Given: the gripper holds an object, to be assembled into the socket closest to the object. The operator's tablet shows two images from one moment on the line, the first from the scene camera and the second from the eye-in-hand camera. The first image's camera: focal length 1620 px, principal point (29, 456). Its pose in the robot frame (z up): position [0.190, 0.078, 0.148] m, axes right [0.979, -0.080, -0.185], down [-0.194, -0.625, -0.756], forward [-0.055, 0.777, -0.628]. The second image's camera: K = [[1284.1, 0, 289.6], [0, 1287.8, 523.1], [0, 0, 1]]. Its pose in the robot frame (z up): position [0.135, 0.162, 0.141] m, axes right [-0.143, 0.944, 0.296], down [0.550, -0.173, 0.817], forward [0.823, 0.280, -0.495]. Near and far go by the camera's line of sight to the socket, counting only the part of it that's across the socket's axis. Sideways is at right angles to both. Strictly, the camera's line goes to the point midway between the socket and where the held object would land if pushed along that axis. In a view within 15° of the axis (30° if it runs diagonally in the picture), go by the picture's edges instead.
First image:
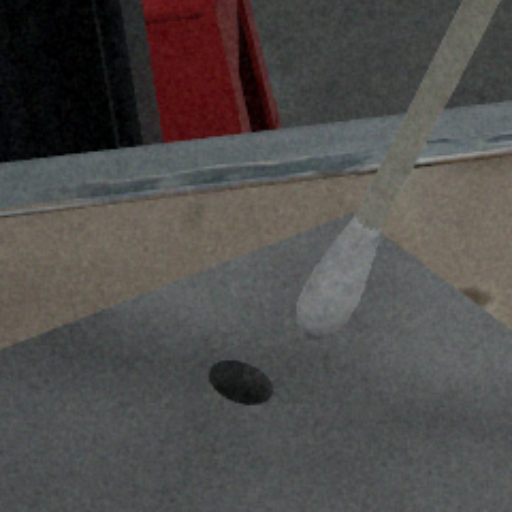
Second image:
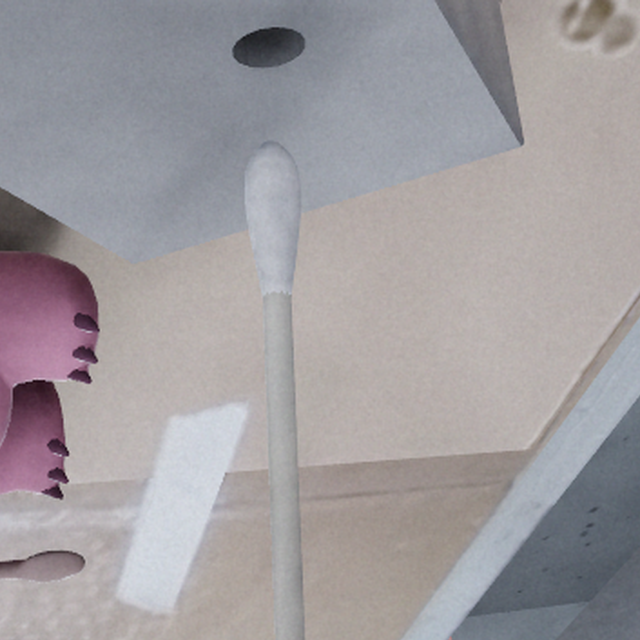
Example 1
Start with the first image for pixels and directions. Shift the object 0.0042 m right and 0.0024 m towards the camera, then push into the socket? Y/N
No. That move goes the wrong way. Swing the object's back end 3° left and 5° away from the camera, pivoting on its leading end. Shift the object 0.0042 m left and 0.0024 m towards the camera. Then guide it straight in.
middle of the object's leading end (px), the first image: (310, 335)
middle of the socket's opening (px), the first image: (240, 382)
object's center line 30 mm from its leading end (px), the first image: (448, 64)
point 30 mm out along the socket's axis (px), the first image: (351, 103)
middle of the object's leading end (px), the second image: (270, 142)
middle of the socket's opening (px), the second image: (269, 48)
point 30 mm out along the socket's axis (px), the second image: (318, 393)
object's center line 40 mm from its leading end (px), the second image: (289, 603)
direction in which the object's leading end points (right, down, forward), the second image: [-0.04, -0.98, 0.18]
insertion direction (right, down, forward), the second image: [-0.14, -0.98, 0.17]
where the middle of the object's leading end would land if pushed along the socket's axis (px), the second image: (261, 78)
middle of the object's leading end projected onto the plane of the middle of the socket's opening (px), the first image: (289, 384)
